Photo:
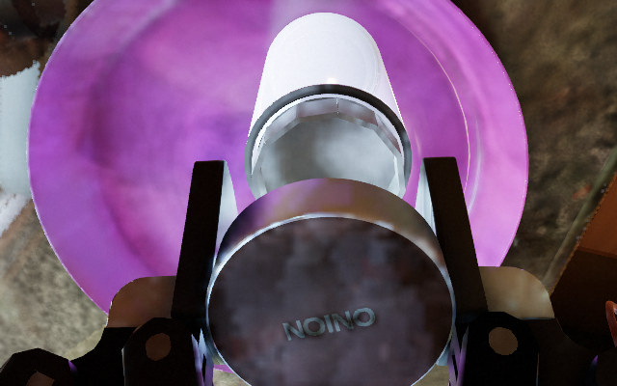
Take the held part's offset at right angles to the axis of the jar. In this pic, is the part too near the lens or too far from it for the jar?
Too far
